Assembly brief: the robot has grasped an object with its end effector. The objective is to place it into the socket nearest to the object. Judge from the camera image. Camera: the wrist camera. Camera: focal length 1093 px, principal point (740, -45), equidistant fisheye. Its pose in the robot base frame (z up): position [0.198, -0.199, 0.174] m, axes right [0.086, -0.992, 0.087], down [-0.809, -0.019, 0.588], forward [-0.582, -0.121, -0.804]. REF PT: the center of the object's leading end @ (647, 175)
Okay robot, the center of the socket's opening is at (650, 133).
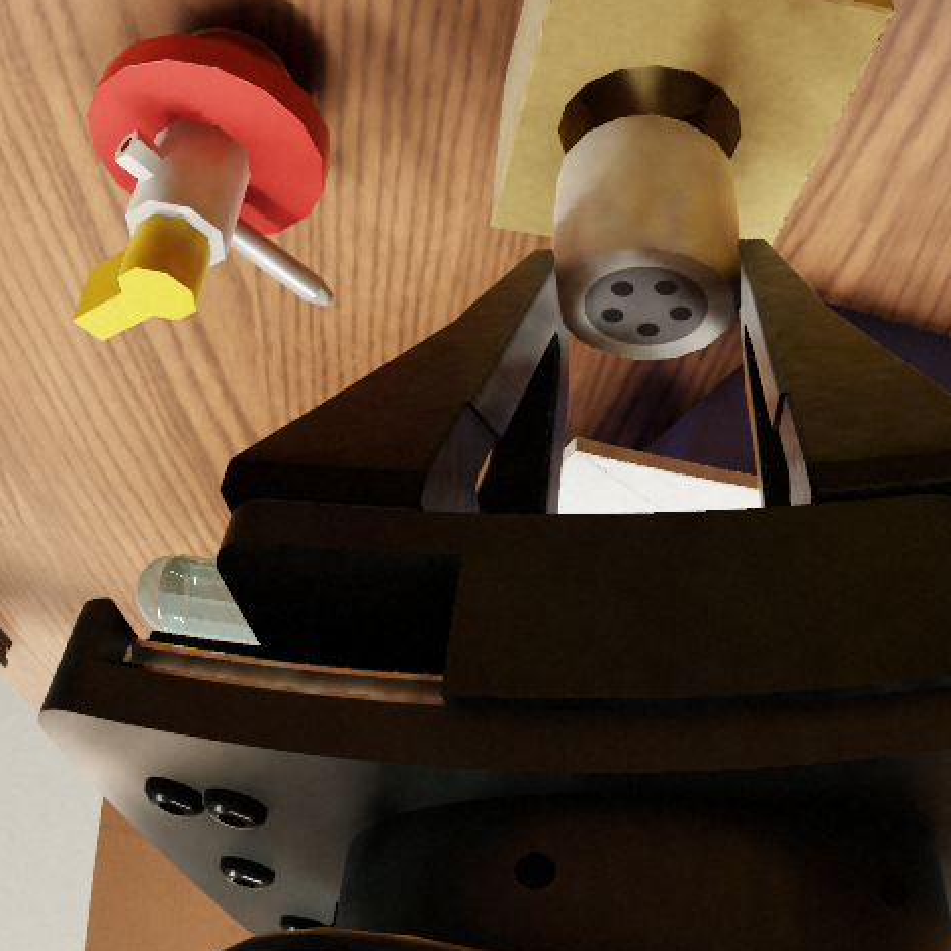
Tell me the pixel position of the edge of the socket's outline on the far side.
(652, 194)
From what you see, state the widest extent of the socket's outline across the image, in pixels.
184 px
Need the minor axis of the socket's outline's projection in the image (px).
128 px
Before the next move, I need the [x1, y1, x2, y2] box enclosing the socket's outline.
[557, 64, 741, 194]
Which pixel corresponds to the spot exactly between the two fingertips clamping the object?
(648, 286)
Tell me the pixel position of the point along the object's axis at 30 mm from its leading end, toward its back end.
(645, 307)
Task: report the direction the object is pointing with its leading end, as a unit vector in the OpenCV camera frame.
[-0.06, -0.52, 0.85]
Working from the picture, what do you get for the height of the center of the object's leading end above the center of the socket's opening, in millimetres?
3.1 mm
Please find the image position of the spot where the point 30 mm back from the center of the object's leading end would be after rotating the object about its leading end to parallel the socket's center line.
(652, 316)
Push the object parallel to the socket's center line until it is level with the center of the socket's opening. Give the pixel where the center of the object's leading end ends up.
(646, 162)
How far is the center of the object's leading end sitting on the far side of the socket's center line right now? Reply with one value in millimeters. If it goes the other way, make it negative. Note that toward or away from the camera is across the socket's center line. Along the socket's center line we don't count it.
7.2
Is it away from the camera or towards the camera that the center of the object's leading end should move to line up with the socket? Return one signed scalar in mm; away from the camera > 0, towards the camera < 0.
-7.2
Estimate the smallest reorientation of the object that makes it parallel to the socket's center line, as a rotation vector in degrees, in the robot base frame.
[2, -4, 0]
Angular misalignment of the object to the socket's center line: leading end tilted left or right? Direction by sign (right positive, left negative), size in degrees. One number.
2
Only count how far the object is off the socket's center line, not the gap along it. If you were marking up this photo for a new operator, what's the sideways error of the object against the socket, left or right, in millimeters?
Left, 0.8 mm
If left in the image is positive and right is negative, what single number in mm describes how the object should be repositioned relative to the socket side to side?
-0.8 mm
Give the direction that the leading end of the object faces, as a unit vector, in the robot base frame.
[-0.08, -0.04, -1.00]
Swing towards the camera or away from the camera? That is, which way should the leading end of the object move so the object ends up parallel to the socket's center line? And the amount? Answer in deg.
Towards, 4 deg
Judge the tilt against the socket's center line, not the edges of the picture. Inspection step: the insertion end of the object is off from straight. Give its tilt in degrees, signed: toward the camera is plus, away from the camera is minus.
-4°
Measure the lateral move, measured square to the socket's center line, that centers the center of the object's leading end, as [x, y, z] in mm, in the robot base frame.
[7.2, -0.4, 0.0]
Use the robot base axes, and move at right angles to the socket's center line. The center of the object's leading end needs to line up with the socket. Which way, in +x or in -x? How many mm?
+x, 7.2 mm
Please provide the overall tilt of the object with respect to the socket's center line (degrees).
5 deg
